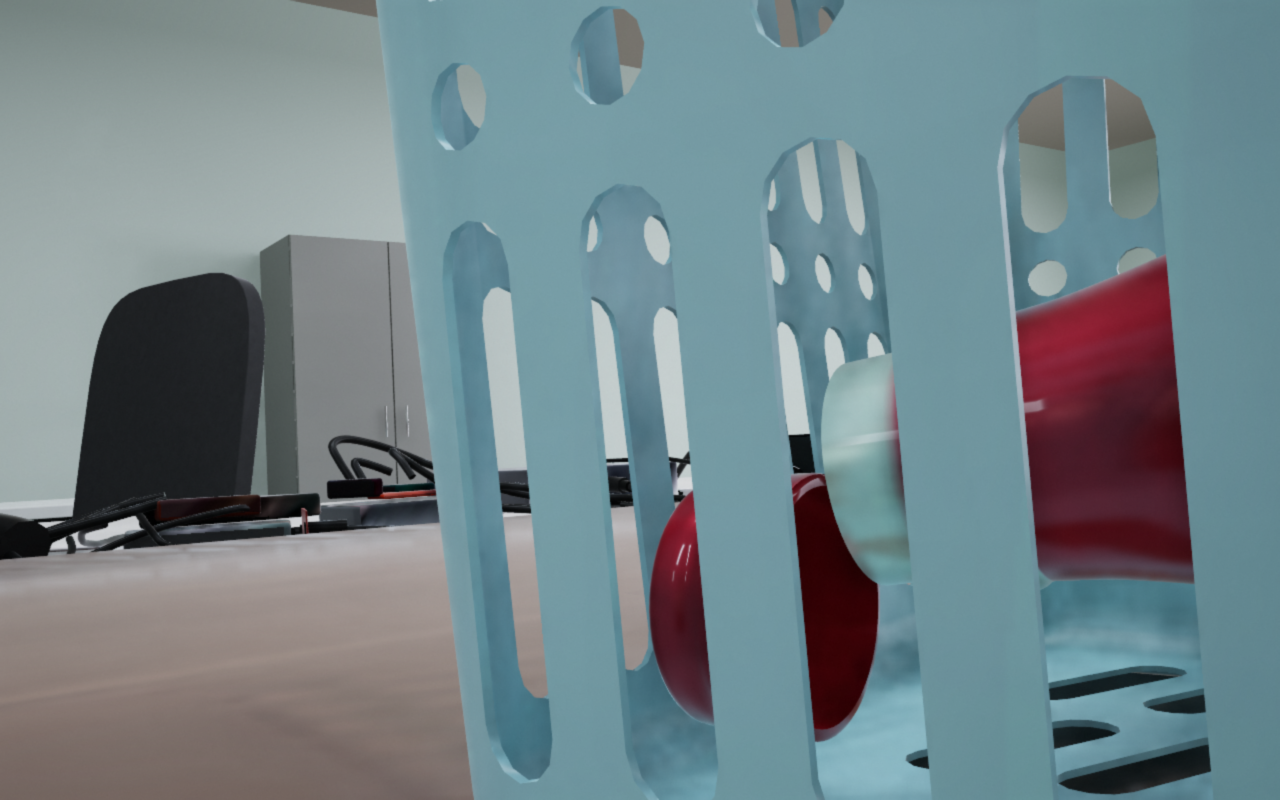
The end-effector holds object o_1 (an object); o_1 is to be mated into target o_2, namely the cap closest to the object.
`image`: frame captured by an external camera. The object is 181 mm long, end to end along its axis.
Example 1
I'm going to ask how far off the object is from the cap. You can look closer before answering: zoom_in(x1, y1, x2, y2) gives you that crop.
zoom_in(510, 40, 1270, 800)
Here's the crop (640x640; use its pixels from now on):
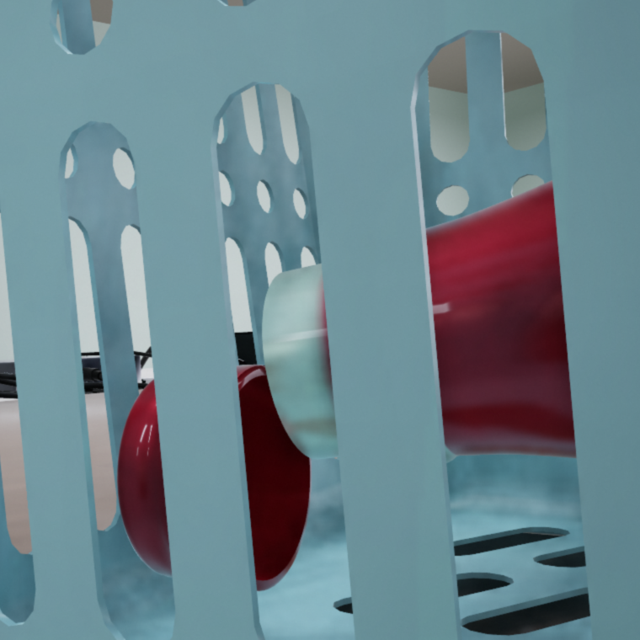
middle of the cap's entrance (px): (267, 476)

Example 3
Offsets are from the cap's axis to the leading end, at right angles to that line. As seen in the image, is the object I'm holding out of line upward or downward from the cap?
upward
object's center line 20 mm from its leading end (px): (437, 342)
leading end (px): (304, 363)
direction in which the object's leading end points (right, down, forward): [-0.82, 0.19, 0.54]
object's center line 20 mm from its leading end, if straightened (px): (438, 359)

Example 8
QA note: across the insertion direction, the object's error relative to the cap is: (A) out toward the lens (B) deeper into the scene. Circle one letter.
B

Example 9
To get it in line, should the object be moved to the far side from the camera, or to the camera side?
To the camera side, 6.8 mm.
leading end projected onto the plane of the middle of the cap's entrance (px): (286, 364)
